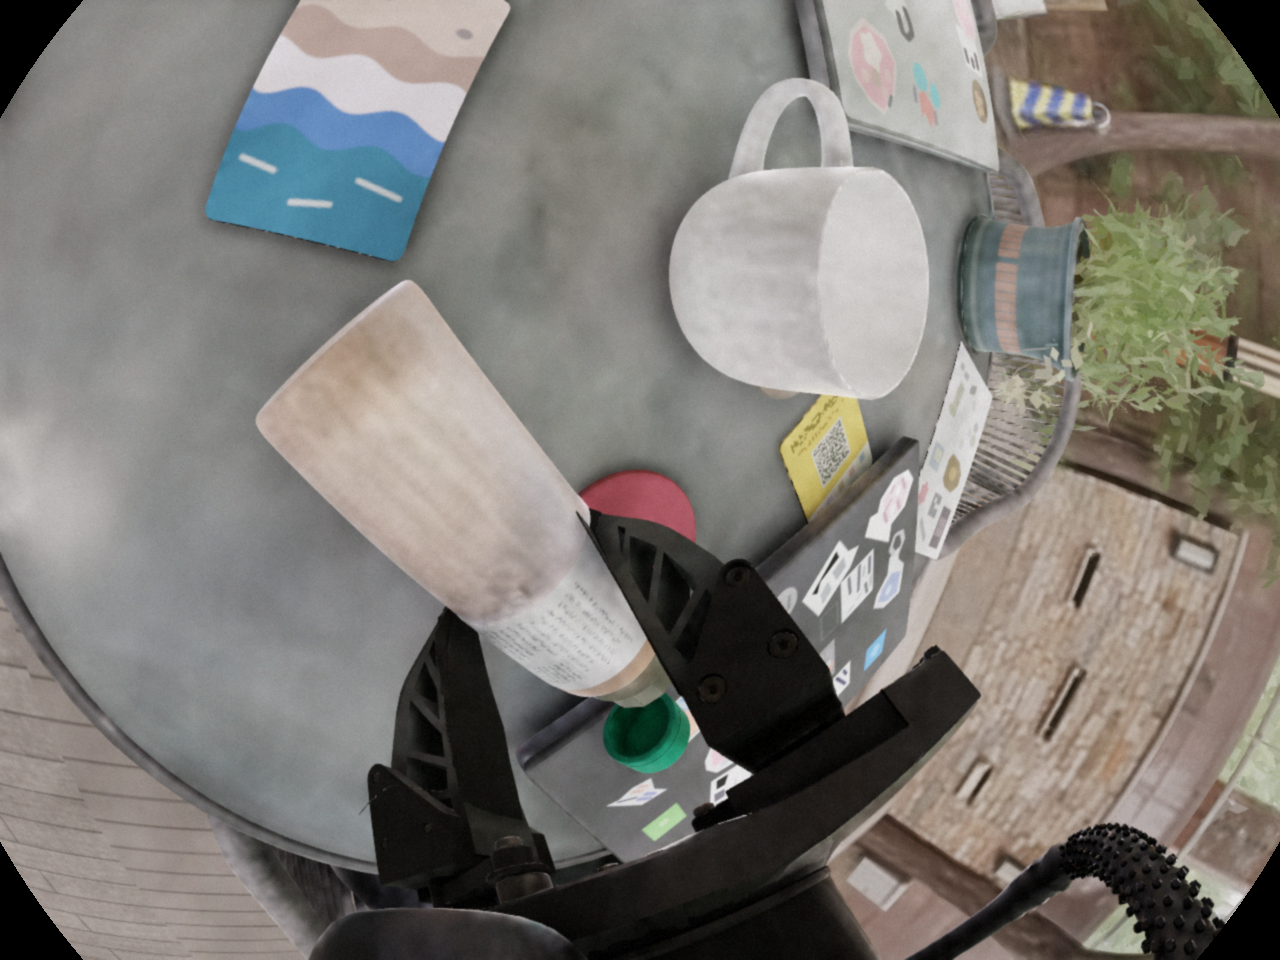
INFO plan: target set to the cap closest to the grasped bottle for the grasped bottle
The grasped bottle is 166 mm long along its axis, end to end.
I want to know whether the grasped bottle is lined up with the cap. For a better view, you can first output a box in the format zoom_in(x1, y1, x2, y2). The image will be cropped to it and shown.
zoom_in(350, 370, 840, 860)
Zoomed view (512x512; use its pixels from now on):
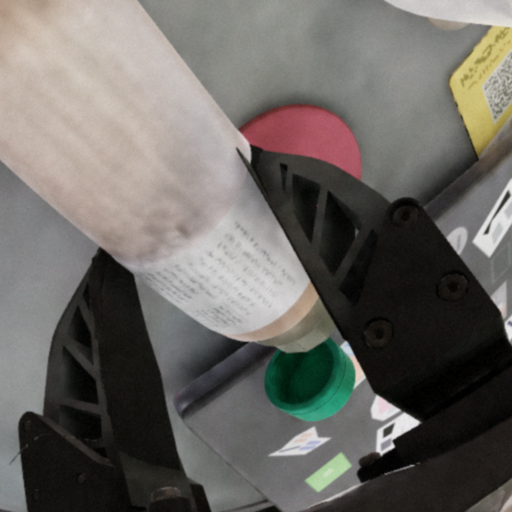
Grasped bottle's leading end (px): (301,313)
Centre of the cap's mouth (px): (300,370)
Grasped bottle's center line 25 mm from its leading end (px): (270,285)
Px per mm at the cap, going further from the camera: 1.6
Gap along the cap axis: 34.3 mm
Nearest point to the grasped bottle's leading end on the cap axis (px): (256,337)
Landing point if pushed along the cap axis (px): (342,349)
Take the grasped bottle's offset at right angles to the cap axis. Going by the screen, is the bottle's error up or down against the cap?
The error is up on the screen.
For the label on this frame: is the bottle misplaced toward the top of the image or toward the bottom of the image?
Top
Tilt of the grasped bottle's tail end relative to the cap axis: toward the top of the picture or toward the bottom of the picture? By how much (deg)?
Down, 0.8°
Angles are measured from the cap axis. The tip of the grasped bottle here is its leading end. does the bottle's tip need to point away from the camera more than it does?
no
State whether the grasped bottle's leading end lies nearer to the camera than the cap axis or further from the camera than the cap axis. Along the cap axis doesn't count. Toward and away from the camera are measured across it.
Nearer
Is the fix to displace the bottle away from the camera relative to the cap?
Yes
